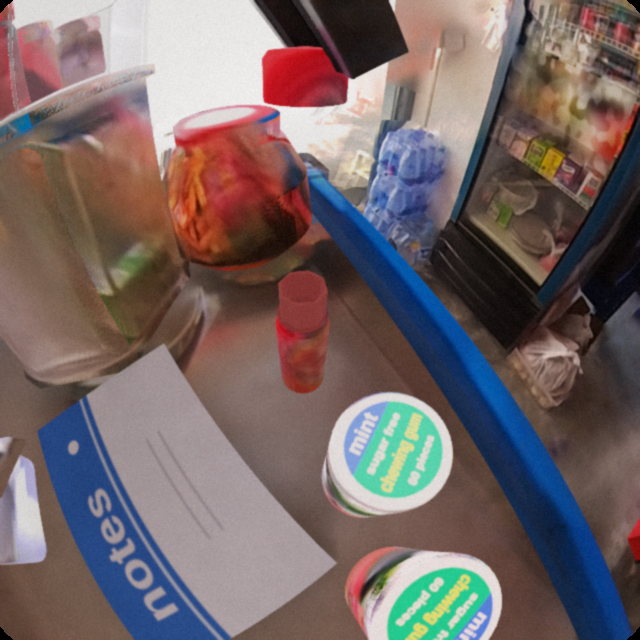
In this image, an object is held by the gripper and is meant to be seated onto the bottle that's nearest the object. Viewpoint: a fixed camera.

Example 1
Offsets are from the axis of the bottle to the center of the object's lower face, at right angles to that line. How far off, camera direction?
13.5 mm too far from the camera.
